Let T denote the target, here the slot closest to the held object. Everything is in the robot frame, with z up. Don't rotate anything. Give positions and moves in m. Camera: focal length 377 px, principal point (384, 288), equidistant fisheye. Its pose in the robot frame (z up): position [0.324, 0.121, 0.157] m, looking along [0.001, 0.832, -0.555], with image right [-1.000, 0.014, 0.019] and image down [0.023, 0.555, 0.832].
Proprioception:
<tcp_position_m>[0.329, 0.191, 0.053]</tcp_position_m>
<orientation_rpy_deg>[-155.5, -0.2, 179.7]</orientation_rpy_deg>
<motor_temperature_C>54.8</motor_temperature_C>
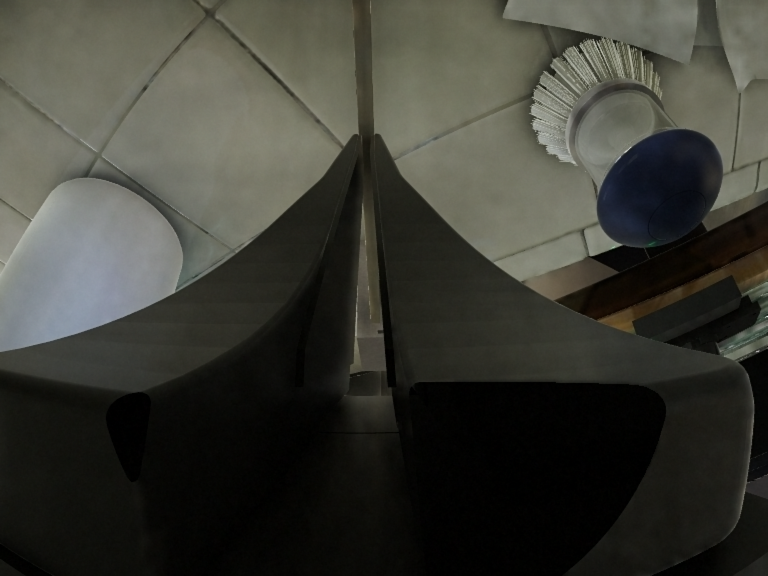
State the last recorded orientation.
[-155.5, -0.2, 179.7]
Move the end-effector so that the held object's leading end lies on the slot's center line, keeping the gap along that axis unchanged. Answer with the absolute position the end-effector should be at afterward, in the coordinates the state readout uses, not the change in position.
[0.325, 0.191, 0.055]
